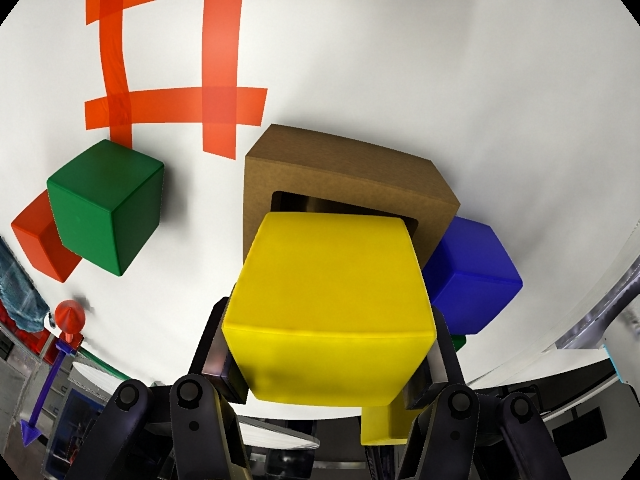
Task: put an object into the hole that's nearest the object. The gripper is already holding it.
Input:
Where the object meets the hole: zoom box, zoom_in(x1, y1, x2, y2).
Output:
zoom_in(240, 100, 540, 400)
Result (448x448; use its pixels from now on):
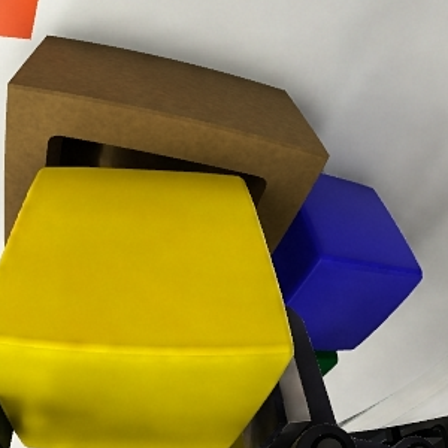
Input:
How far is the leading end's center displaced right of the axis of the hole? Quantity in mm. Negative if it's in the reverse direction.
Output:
-0.4
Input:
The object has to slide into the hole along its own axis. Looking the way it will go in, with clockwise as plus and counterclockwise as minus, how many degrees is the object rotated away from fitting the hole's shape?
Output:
-10°
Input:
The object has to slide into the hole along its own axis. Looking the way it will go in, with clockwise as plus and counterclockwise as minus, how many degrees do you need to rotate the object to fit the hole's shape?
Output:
+10°
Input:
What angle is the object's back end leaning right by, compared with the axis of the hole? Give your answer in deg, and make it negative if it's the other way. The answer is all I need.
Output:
1
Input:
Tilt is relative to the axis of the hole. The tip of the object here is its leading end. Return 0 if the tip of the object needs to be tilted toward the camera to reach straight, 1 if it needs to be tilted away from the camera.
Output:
0
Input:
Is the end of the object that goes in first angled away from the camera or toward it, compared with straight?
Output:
away
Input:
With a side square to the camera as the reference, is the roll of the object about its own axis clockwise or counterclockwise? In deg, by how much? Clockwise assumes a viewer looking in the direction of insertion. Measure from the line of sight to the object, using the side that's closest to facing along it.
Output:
clockwise, 3°
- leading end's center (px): (137, 246)
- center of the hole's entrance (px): (139, 237)
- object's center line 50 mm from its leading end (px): (134, 422)
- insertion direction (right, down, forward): [0.06, -0.64, 0.76]
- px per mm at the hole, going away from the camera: 2.6
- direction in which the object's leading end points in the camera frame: [0.04, -0.60, 0.80]
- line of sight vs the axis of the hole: 44°
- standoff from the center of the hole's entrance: 2.7 mm
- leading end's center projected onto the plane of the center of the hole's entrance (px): (137, 239)
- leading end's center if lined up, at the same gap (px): (139, 244)
